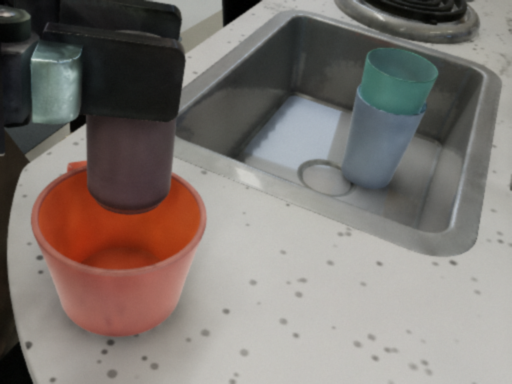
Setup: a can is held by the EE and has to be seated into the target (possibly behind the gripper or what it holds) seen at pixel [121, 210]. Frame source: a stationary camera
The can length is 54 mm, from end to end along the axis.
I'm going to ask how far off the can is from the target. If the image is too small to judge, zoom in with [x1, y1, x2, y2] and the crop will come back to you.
[0, 50, 310, 360]
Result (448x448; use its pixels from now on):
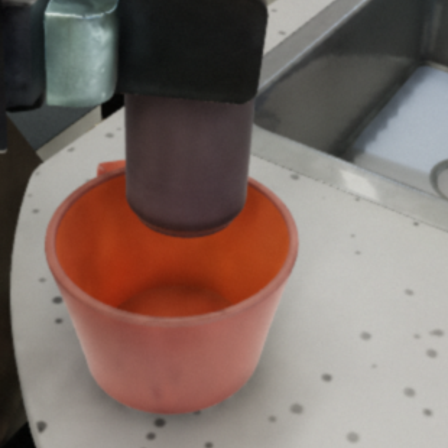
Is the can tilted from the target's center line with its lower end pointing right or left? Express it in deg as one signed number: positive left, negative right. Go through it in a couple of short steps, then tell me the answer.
Lower end at (186, 207)
20 mm back along its center line: (189, 136)
If it were straight, that would be at (187, 138)
The difference has a component of 1.9 px right
At about 4.55 px/mm, that's 1.9 / 4.55 = 0.4 mm
Its tail end leans asin(0.4 / 20) = 1° that way, so its lower end points left
=> +1
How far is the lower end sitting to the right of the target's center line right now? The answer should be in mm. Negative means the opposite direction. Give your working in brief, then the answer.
Lower end at (186, 207), target at (176, 231)
Gap along the axis ≈ 3.3 mm
Pushed straight in, it lands at (186, 217)
Its miss has a component of 10.1 px right
Scale that way ≈ 4.29 px/mm
Offset = 10.1 / 4.29 = 2.4 mm
=> +2.4
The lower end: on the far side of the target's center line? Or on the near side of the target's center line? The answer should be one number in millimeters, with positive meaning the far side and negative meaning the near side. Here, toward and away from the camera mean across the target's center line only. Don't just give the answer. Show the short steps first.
Lower end at (186, 207), target at (176, 231)
Gap along the axis ≈ 3.3 mm
Pushed straight in, it lands at (186, 217)
Its miss has a component of 14.2 px to the far side
Scale that way ≈ 2.73 px/mm
Offset = 14.2 / 2.73 = 5.2 mm
=> +5.2
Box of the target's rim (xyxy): [55, 164, 289, 315]
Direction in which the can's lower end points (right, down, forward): [-0.16, 0.80, 0.57]
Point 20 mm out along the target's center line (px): (176, 164)
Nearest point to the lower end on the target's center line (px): (176, 221)
